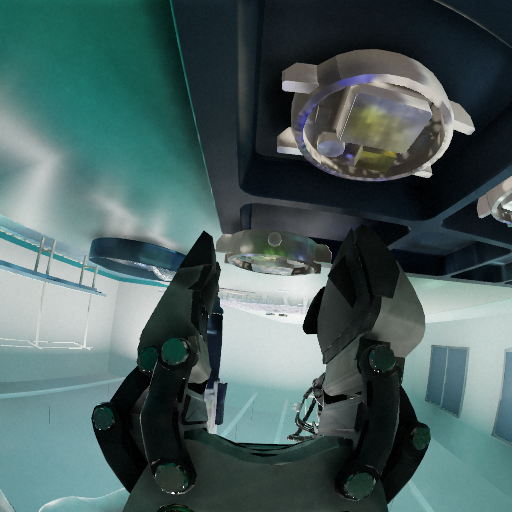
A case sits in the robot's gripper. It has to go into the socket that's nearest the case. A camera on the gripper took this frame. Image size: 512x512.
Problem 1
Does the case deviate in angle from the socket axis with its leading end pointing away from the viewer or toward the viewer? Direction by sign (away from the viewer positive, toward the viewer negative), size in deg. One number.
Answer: -1

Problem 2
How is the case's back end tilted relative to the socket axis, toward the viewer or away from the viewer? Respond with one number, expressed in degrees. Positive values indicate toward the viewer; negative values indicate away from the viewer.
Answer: -1

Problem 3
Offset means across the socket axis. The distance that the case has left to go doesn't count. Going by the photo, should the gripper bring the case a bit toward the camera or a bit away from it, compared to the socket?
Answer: A bit away from the camera, 7 mm.
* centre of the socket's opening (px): [313, 242]
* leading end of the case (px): [274, 242]
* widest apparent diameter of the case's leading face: 89 px
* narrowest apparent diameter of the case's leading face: 27 px
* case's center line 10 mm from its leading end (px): [272, 267]
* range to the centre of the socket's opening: 11.5 cm
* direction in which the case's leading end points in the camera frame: [0.13, -0.96, 0.24]
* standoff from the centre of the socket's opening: 3 mm
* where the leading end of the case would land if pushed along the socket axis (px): [275, 234]
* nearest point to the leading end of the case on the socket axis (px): [313, 250]
